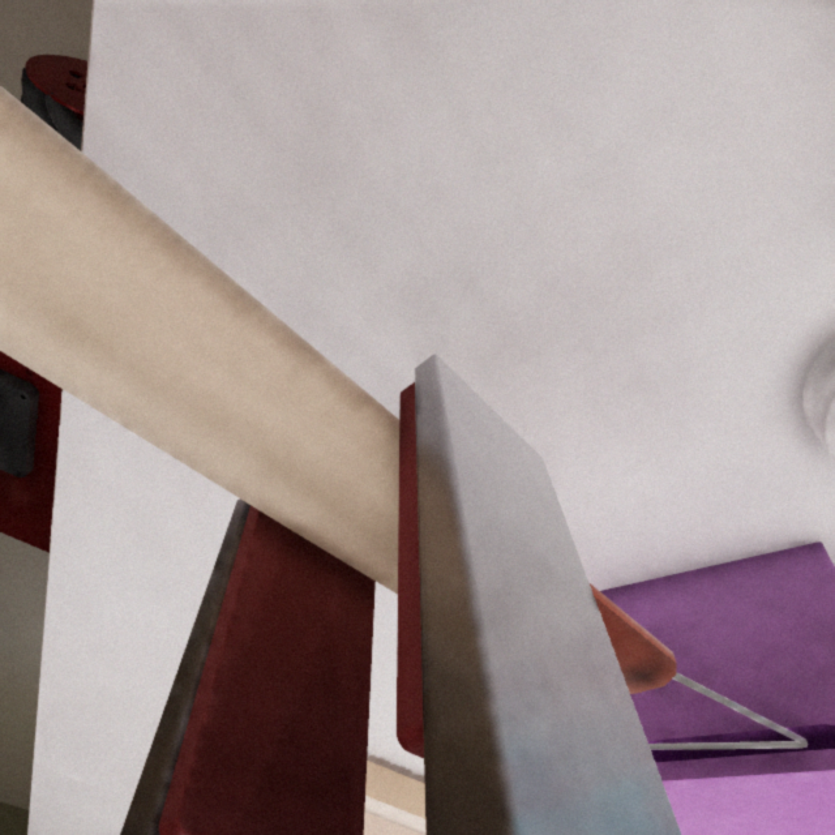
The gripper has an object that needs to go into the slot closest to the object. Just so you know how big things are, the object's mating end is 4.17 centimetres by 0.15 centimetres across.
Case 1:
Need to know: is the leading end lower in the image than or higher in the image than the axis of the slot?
lower
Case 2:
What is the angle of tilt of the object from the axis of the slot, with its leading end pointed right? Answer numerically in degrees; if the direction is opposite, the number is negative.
9
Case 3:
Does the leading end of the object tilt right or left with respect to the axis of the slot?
right
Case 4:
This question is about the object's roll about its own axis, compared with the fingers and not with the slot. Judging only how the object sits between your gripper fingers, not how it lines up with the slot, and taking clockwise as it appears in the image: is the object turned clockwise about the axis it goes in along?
Yes
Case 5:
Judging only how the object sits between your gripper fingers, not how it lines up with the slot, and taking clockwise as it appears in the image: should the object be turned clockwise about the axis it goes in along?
No
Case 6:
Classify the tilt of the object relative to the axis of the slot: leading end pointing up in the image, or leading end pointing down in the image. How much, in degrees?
7° up
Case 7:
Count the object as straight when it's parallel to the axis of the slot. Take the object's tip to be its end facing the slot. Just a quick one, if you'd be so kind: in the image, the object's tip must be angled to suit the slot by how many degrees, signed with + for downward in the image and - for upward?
+7°
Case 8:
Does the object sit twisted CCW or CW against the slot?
It sits twisted 7° CW.
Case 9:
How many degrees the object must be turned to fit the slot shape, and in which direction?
7° counterclockwise
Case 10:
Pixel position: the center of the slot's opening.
x=735, y=744
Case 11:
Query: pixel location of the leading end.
x=710, y=746
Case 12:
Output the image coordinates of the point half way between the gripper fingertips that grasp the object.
x=386, y=485
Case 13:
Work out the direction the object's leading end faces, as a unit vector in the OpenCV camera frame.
[0.66, 0.57, 0.48]
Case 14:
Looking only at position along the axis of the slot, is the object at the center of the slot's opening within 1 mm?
no
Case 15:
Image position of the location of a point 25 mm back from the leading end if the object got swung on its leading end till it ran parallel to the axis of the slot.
x=674, y=692
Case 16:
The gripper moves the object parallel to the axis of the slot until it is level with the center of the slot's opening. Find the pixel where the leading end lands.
x=721, y=762
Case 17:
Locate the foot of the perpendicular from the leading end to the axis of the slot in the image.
x=725, y=728
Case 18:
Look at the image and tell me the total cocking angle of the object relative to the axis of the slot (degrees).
11
